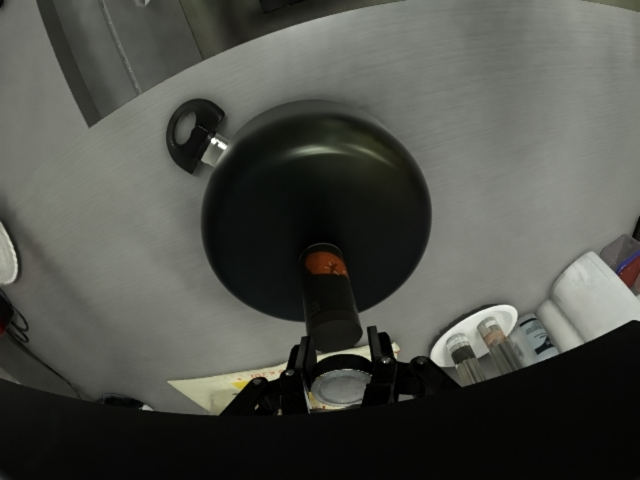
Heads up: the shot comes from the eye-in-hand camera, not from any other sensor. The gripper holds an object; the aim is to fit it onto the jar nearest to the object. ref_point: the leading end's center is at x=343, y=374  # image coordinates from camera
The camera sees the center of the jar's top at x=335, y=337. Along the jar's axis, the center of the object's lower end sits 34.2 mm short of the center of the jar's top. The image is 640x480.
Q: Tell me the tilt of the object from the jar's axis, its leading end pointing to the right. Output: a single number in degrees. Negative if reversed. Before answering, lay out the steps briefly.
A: Leading end at x=343, y=374
10 mm back along its center line: x=344, y=386
If it were straight, that would be at x=346, y=387
The difference has a component of 1.7 px to the left
At about 1.65 px/mm, that's 1.7 / 1.65 = 1.0 mm
Its tail end leans asin(1.0 / 10) = 6° that way, so its leading end points to the right
=> 6

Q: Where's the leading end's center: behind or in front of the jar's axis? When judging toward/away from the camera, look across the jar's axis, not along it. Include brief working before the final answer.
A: Leading end at x=343, y=374, jar at x=335, y=337
Gap along the axis ≈ 34.2 mm
Pushed straight on, it lands at x=335, y=331
Its miss has a component of 5.7 px toward the viewer
Scale that way ≈ 0.8 px/mm
Offset = 5.7 / 0.8 = 7.1 mm
=> in front

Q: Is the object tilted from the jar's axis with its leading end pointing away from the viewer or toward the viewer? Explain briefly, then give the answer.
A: If it were straight, the object would be seen about 63° from end-on
It's seen about 53° from end-on
Its tail end leans 63 - 53 = 10° toward the viewer, so its leading end points away from the viewer
=> away
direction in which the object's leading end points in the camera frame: [0.01, -0.46, 0.89]
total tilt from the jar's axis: 11 deg
